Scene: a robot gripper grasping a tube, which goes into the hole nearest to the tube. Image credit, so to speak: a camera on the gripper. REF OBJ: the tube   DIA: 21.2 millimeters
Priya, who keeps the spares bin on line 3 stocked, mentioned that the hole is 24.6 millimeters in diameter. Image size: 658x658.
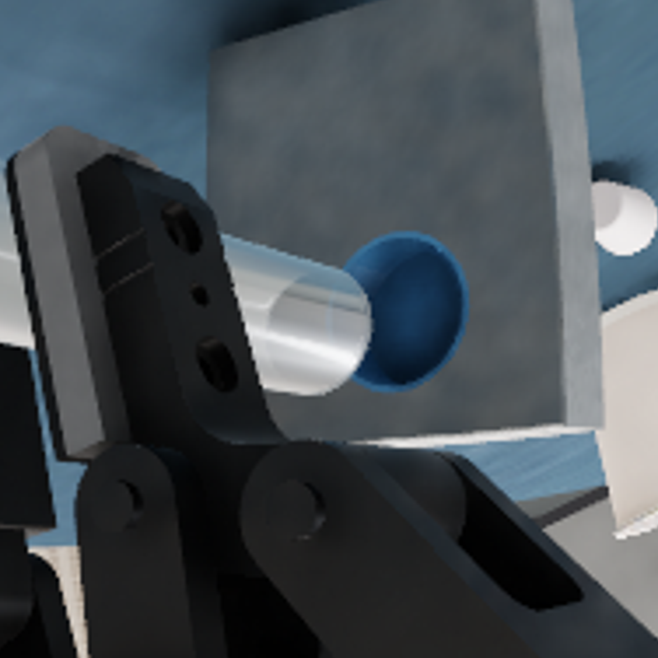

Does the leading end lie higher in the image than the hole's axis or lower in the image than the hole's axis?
Lower

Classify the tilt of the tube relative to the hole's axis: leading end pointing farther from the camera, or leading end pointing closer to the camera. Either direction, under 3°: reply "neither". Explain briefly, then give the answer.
If it were straight, the tube would be seen about 34° from end-on
It's seen about 33° from end-on
Its tail end leans 34 - 33 = 1° closer to the camera, so its leading end points farther from the camera
Answer: neither

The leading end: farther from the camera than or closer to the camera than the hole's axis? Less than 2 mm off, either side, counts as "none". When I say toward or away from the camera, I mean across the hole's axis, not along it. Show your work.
Leading end at [316, 330], hole at [395, 311]
Gap along the axis ≈ 8.8 mm
Pushed straight in, it lands at [344, 337]
Its miss has a component of 42.6 px farther from the camera
Scale that way ≈ 5.14 px/mm
Offset = 42.6 / 5.14 = 8.3 mm
Answer: Farther
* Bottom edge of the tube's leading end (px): [298, 394]
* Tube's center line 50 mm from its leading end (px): [106, 281]
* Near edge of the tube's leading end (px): [370, 344]
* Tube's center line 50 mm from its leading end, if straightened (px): [105, 280]
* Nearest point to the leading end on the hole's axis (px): [368, 304]
